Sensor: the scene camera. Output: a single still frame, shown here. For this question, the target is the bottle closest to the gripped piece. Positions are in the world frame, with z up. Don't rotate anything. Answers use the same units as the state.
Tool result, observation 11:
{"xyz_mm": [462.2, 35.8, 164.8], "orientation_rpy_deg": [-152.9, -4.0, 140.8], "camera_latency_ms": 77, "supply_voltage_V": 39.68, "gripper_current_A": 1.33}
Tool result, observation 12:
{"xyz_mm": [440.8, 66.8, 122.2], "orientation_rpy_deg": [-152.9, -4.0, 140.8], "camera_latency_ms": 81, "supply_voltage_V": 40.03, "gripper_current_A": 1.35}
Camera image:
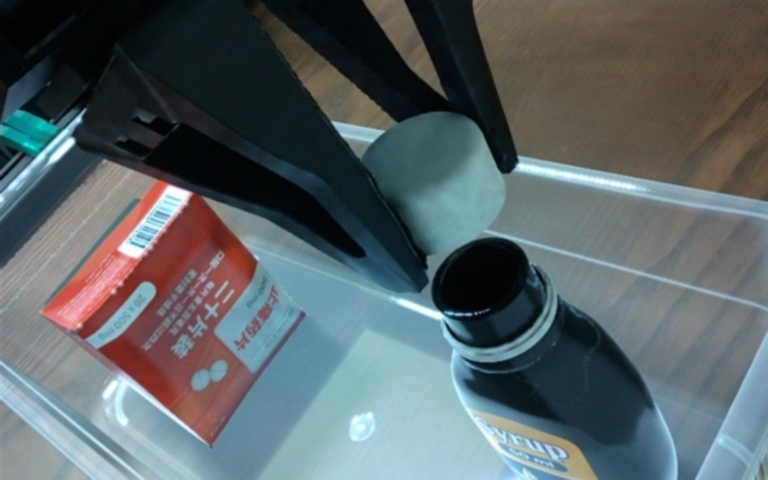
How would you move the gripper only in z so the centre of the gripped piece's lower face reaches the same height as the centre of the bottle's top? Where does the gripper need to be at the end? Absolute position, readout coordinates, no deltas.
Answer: [440.8, 66.8, 101.6]
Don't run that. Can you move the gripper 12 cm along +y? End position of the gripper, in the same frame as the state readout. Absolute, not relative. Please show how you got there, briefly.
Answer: Now at [440.8, 66.8, 122.2]
Move by [0.0, 120.0, 0.0]
x: 440.8 + 0.0 = 440.8
y: 66.8 + 120.0 = 186.8
z: 122.2 + 0.0 = 122.2
Final answer: [440.8, 186.8, 122.2]
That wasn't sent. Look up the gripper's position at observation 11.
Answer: [462.2, 35.8, 164.8]
